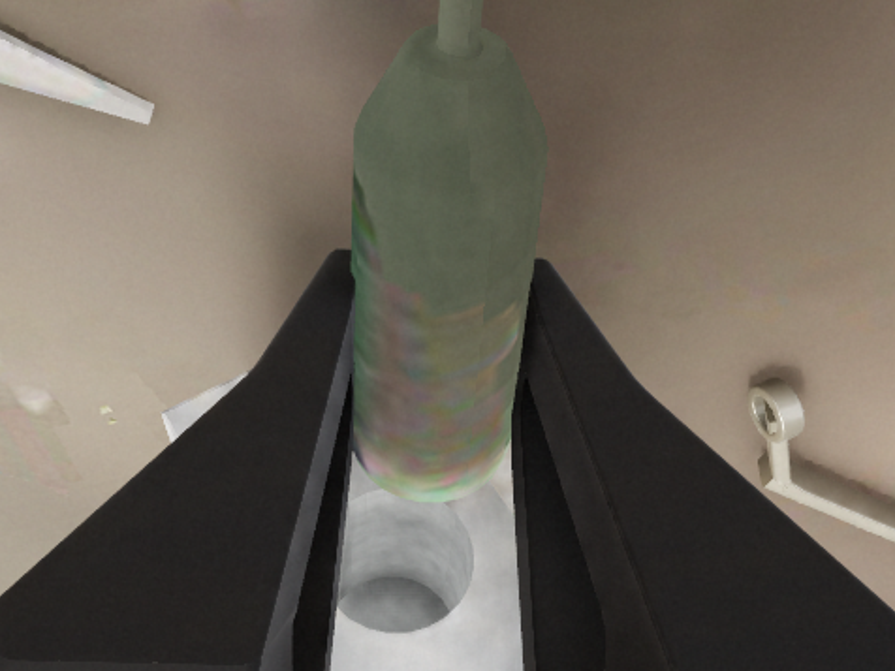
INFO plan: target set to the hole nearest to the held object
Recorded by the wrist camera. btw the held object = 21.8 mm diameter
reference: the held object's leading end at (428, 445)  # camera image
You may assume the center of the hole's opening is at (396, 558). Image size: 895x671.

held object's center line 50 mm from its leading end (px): (451, 132)
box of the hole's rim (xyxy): [318, 487, 474, 633]
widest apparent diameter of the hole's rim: 156 px
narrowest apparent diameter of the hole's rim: 145 px
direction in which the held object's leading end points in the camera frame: [-0.07, 0.65, 0.76]
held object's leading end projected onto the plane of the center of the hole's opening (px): (420, 519)
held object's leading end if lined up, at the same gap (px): (401, 487)
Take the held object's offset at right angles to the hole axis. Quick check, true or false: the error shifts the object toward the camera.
False
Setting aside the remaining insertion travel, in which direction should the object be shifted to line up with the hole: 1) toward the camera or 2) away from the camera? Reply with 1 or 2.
1
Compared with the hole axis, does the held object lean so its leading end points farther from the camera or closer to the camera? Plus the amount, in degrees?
closer, 13 degrees
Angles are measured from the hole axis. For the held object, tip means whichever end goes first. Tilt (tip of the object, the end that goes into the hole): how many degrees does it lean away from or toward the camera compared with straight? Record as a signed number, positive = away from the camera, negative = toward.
-13°
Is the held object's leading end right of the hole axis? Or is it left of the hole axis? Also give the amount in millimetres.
right, 3.2 mm
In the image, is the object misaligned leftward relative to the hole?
No
